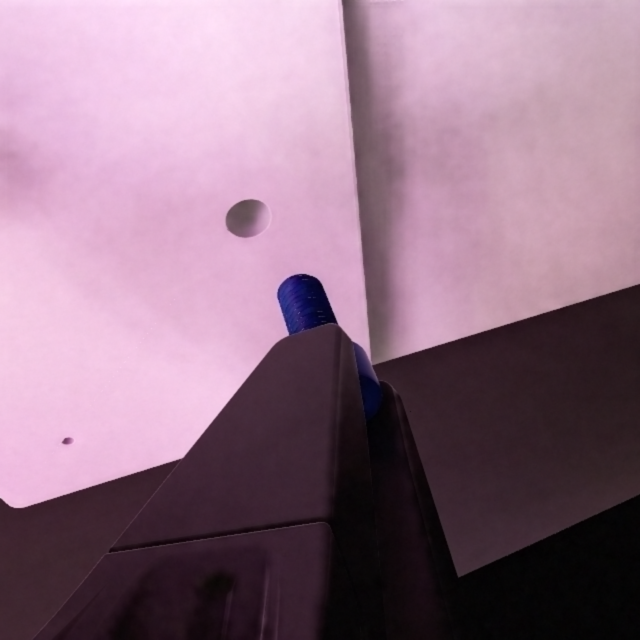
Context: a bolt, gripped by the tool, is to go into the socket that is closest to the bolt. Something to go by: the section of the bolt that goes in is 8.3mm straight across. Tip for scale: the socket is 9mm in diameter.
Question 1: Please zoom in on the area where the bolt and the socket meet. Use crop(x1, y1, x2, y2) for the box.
crop(140, 130, 380, 370)
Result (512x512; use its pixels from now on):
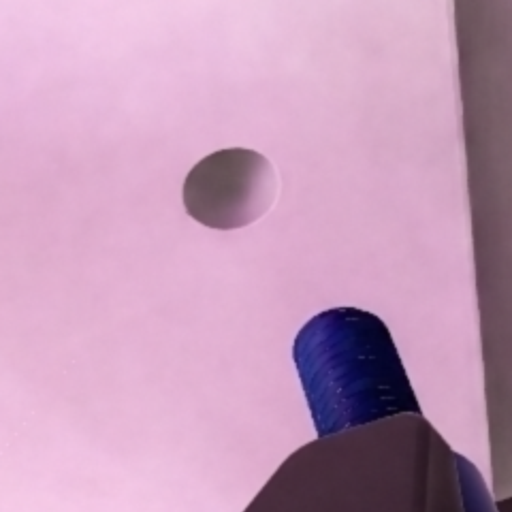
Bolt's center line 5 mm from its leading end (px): (354, 380)
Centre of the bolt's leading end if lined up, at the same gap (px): (284, 344)
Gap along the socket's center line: 21.8 mm
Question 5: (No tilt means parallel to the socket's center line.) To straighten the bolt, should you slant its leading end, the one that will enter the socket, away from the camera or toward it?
toward
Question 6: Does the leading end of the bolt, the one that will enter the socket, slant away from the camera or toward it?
away
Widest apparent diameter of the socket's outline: 97 px
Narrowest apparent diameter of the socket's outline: 77 px
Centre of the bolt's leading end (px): (341, 344)
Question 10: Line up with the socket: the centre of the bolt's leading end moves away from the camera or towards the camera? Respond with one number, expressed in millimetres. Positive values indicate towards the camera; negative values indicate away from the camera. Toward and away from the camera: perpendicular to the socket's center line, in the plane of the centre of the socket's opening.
+2.3
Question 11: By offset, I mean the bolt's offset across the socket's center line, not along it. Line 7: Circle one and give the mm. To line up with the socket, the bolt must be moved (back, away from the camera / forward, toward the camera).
Forward, toward the camera, 2.3 mm
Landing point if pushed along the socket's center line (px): (282, 193)
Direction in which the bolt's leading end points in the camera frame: [-0.23, -0.61, 0.76]
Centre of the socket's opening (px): (232, 190)
